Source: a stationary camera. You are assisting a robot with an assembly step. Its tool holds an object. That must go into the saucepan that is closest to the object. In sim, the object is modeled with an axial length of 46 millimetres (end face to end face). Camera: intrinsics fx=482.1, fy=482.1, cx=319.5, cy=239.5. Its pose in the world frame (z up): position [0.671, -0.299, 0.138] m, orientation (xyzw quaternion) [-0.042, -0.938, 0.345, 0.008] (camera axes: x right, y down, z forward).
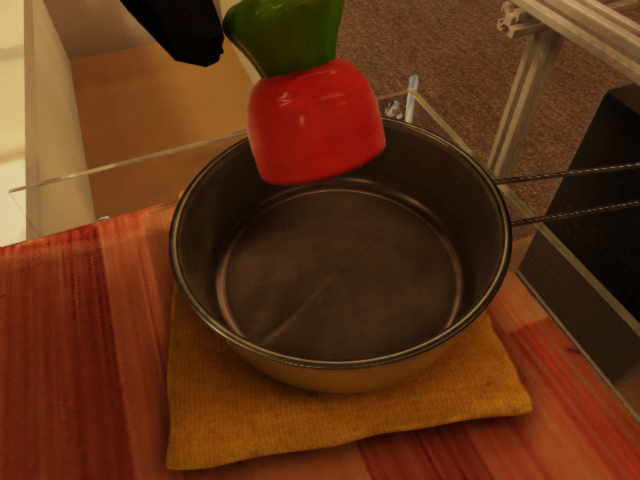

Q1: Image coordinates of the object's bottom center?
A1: (321, 160)
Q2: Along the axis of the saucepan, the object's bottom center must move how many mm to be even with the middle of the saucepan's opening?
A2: 11 mm
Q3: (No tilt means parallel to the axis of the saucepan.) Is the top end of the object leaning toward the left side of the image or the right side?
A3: Left side
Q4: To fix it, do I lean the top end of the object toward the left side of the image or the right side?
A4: Right side
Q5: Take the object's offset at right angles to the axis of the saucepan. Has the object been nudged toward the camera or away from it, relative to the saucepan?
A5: Away from it
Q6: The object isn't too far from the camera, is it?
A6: Yes, it is.
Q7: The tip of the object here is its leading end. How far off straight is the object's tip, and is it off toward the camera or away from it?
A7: 23°, toward the camera
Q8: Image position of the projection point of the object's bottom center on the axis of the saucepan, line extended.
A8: (339, 184)
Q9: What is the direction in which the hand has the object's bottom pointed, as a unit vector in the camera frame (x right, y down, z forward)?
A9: [0.25, 0.87, 0.43]
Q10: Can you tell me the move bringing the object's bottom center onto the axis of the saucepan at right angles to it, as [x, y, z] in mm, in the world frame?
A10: [-3.9, 10.5, 0.0]
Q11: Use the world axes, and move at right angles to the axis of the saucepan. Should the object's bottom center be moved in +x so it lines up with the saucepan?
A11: no
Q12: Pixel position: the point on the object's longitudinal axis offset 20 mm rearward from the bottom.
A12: (302, 89)
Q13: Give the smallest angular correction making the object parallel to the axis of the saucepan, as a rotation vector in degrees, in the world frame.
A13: [-24, -12, 0]
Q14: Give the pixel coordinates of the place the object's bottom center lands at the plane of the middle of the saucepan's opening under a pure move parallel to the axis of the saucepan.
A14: (321, 188)
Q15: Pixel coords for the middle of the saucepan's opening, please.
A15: (338, 212)
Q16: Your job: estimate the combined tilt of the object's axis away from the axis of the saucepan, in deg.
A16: 27
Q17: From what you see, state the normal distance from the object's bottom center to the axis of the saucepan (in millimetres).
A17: 11
